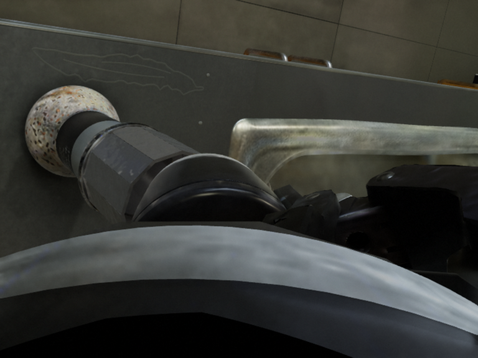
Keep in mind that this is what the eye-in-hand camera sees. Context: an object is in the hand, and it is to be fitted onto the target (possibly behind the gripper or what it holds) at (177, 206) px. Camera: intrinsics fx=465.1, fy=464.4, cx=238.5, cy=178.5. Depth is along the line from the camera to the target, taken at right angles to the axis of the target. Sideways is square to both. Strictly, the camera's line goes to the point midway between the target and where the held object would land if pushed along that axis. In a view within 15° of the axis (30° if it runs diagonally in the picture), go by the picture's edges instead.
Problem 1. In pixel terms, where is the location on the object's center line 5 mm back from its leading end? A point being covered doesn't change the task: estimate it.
(206,217)
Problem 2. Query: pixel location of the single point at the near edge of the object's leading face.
(160,169)
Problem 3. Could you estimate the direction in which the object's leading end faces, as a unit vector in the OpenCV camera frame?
[-0.12, -0.33, 0.93]
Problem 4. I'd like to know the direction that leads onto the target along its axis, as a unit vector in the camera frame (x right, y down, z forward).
[-0.57, -0.31, 0.76]
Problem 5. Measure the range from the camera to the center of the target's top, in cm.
19.9 cm
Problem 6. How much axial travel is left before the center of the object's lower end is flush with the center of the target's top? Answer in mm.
16 mm
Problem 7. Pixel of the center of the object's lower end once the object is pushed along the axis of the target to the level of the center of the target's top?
(186,198)
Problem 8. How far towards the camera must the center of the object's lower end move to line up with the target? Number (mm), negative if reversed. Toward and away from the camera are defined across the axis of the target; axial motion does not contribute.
1
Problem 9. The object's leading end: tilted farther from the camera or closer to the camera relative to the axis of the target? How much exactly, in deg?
Farther, 22 deg
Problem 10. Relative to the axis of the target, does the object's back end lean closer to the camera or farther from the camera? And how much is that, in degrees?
Closer, 22 deg
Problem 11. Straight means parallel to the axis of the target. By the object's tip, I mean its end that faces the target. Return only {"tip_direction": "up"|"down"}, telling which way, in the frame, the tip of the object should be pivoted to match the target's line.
{"tip_direction": "down"}
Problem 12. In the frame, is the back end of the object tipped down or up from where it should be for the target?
down
